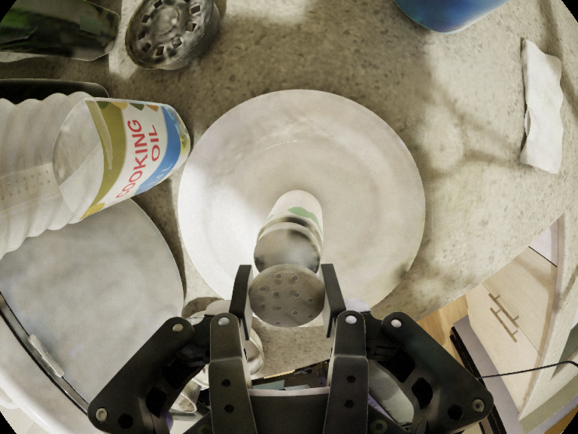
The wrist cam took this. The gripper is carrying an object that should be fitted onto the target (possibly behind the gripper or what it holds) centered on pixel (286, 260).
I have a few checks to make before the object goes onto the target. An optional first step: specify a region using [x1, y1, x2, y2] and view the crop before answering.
[210, 200, 360, 350]
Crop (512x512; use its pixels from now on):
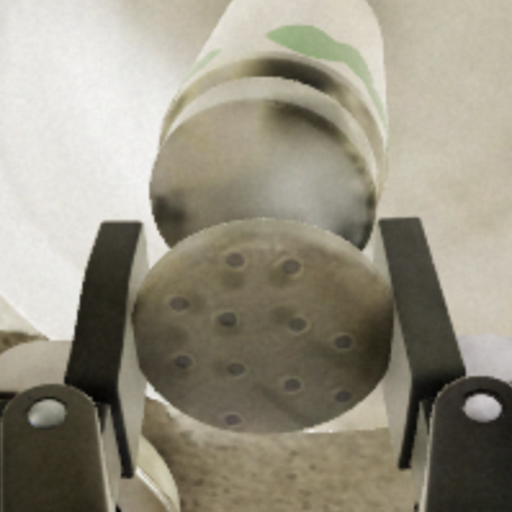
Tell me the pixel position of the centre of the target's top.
(260, 207)
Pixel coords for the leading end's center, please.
(264, 325)
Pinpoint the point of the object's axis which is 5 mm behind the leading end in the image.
(264, 346)
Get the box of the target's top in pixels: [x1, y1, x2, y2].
[147, 101, 376, 300]
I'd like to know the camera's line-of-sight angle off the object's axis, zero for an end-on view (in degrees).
39 degrees
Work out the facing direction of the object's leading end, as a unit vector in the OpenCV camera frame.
[-0.01, -0.34, 0.94]
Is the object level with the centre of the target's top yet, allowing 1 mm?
no
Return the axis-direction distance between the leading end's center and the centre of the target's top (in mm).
28 mm
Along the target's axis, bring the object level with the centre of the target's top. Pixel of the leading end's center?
(282, 231)
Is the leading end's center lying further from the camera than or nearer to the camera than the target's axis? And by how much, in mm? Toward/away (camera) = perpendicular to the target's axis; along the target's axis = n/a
further, 4 mm
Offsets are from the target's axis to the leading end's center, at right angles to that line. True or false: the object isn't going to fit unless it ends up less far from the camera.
True
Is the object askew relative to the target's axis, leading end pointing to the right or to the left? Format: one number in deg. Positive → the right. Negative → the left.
-7
